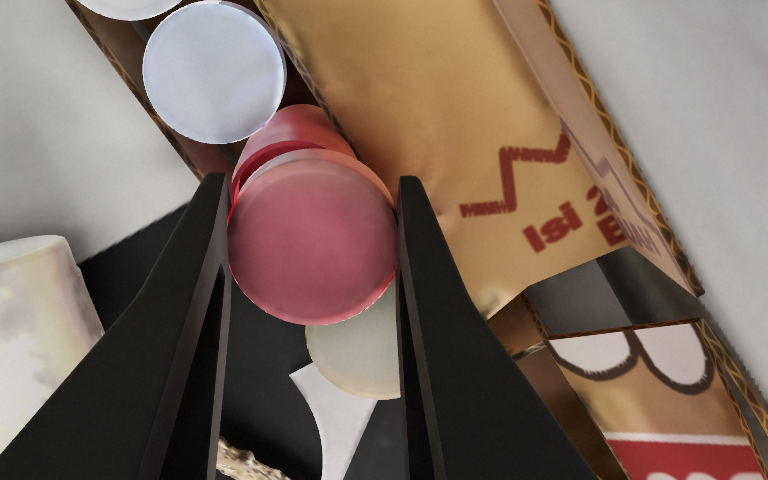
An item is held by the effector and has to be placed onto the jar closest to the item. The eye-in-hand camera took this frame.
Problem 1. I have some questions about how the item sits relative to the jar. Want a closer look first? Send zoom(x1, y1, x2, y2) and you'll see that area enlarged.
zoom(150, 80, 470, 400)
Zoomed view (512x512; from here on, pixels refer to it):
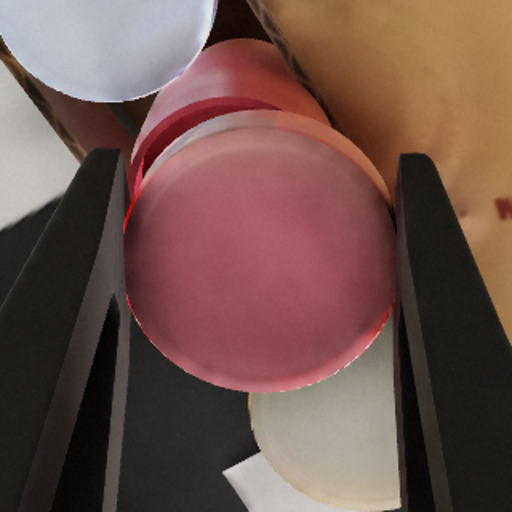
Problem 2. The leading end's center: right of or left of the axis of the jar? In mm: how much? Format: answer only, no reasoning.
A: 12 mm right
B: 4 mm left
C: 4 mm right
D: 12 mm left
C
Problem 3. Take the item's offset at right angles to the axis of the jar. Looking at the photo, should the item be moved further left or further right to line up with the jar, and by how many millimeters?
Further left, 4 mm
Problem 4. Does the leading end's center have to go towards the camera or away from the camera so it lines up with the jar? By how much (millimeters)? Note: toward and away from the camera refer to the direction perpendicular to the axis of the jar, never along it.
2 mm towards
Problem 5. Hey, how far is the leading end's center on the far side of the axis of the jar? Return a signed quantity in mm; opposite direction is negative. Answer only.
+2
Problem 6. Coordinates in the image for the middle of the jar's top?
[232, 200]
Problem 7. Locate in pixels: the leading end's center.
[264, 240]
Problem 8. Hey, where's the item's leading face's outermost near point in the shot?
[278, 109]
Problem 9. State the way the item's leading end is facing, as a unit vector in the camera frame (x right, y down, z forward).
[-0.03, -0.30, 0.95]
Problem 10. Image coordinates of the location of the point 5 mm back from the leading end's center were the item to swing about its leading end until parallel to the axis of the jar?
[263, 254]
